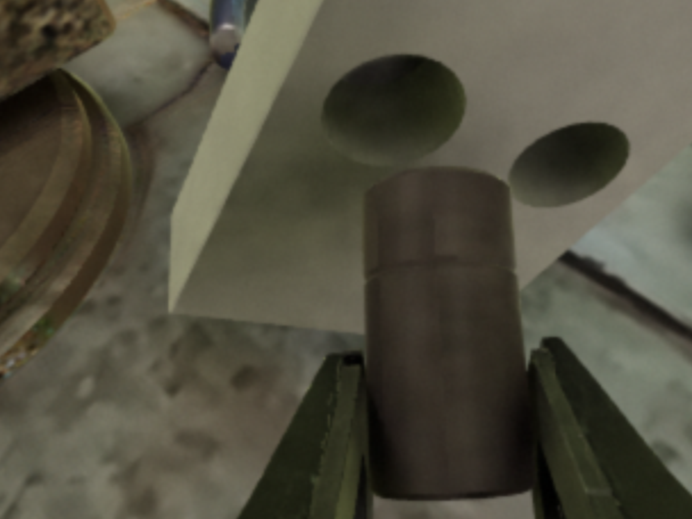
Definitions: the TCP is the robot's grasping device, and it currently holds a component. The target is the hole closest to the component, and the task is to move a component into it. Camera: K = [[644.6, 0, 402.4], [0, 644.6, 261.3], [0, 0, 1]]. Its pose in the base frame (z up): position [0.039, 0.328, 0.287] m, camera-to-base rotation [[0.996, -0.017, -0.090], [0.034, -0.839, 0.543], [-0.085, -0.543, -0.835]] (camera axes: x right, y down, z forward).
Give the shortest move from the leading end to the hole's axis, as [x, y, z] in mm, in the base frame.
[-3.2, -0.7, -0.2]
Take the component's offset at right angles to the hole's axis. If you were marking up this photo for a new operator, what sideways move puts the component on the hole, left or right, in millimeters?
Left, 3 mm
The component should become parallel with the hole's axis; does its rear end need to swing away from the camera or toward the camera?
Toward
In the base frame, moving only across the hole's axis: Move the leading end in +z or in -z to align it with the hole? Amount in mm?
0 mm
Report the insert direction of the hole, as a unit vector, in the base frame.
[-0.20, 0.98, 0.00]
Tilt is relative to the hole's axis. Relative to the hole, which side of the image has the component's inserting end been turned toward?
Right
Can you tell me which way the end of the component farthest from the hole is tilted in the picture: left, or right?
Left
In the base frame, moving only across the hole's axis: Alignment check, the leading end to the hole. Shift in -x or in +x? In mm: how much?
-x, 3 mm
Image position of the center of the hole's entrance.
(394, 115)
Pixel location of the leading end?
(435, 192)
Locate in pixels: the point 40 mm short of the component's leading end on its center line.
(451, 472)
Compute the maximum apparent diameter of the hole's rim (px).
147 px
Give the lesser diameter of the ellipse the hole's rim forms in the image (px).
109 px
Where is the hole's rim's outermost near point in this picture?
(379, 57)
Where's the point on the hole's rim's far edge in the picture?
(407, 162)
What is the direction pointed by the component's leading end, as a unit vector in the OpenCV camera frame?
[-0.04, -0.97, 0.25]
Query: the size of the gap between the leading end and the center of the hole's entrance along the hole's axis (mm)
18 mm
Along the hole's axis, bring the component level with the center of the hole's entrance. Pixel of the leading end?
(413, 110)
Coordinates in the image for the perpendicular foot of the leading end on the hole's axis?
(413, 197)
